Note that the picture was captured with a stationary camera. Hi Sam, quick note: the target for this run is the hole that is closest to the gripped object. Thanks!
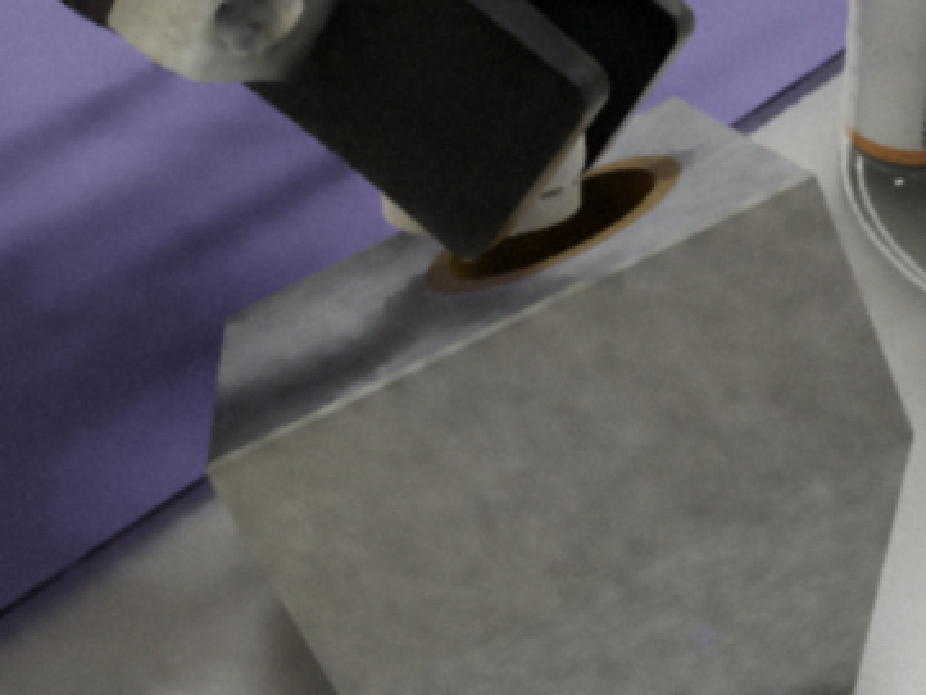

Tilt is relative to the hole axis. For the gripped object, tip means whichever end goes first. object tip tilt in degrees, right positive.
-21

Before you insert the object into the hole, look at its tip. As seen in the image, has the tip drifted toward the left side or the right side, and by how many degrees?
The left side, 21 degrees

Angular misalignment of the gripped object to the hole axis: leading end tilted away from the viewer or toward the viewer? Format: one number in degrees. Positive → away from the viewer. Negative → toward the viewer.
4

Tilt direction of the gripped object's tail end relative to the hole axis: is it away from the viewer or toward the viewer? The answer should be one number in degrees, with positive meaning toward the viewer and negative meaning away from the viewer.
4

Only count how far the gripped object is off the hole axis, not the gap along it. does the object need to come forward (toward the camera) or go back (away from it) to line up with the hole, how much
back, 3.2 mm

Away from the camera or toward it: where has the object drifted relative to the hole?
Toward it

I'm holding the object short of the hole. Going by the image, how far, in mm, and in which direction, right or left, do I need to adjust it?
6.0 mm, right

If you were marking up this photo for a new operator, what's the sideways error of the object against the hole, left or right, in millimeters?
Left, 6.0 mm

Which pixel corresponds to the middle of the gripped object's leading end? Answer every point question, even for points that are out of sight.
(481, 207)

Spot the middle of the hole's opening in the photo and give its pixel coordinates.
(550, 222)

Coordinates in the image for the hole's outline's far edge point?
(536, 197)

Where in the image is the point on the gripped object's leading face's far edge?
(473, 181)

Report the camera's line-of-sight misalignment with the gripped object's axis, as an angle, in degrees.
73 deg

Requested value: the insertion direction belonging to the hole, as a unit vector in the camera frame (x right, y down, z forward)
[0.42, 0.83, 0.36]

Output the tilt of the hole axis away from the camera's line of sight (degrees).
74 deg

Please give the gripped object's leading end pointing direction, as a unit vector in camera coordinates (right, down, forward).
[0.05, 0.91, 0.42]

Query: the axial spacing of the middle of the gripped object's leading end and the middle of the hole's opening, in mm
5.5 mm

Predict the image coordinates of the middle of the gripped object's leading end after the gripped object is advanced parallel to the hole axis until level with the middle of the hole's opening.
(503, 253)
